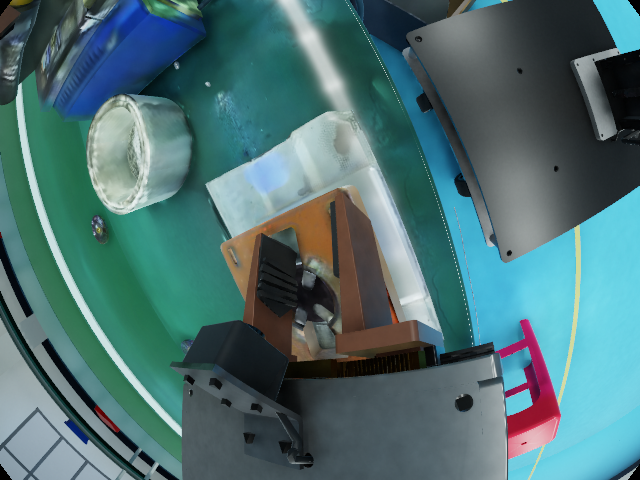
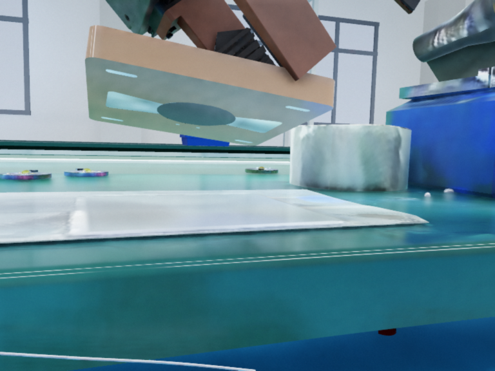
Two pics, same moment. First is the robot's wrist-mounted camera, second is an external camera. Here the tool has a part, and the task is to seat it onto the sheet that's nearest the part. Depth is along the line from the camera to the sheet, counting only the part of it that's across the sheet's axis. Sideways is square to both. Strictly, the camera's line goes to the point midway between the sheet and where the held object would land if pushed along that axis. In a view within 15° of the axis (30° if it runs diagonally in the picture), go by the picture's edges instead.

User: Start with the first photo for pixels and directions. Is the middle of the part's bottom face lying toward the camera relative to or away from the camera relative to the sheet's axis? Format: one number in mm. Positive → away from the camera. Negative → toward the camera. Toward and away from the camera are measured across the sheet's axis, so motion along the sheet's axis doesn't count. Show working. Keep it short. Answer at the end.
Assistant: The first photo: leading end at (314, 292), sheet at (326, 268)
The second photo: leading end at (195, 114), sheet at (183, 204)
Let g be the gap along the axis, d the offset away from the first photo's camera, and s the offset to the right in the first photo
s ≈ -0.7 mm
In the first photo it looks 17.0 mm out along the axis: 0.47 g + 0.88 d = 17.0
In the second photo it looks 47.3 mm out along the axis: 0.99 g + 0.08 d - 0.12 s = 47.3
Solving: g = 48.2 mm, d = -6.4 mm
=> -6.4
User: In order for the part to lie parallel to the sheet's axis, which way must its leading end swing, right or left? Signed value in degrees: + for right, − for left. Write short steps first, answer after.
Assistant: Leading end at (314, 292)
10 mm back along its center line: (307, 299)
If it were straight, that would be at (311, 300)
The difference has a component of 3.7 px left
At about 1.63 px/mm, that's 3.7 / 1.63 = 2.3 mm
Its back end leans asin(2.3 / 10) = 13° that way, so its leading end points right
=> -13
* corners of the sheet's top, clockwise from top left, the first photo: (200, 187), (347, 100), (444, 340), (311, 373)
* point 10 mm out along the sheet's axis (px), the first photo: (324, 274)
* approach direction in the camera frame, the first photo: [0.21, -0.34, 0.92]
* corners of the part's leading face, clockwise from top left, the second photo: (85, 55), (337, 107), (256, 146), (87, 119)
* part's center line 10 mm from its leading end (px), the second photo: (197, 95)
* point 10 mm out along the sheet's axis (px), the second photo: (183, 185)
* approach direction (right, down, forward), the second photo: [-0.03, 0.99, 0.10]
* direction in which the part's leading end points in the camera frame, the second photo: [-0.08, 0.99, -0.13]
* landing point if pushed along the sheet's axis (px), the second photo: (194, 205)
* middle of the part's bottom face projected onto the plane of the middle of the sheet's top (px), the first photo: (328, 261)
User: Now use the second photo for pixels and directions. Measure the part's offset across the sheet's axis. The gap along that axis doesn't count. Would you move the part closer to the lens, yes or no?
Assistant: No
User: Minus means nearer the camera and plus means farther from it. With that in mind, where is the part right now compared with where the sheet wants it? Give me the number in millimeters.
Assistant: -3.2 mm
